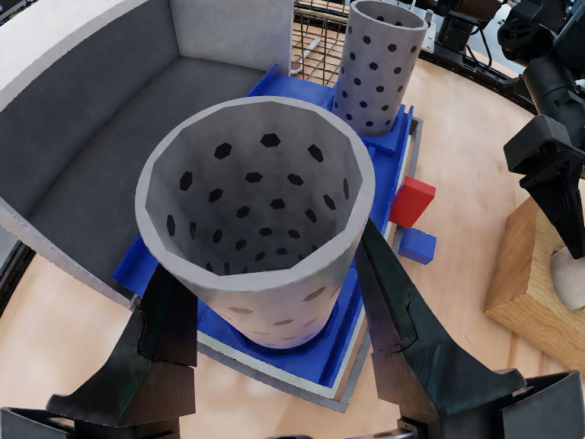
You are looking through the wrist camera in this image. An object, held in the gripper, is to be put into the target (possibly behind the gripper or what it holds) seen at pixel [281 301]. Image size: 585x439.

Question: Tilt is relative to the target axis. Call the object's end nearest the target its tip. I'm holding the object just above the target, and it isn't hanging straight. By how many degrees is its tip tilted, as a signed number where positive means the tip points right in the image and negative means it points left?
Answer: 4°
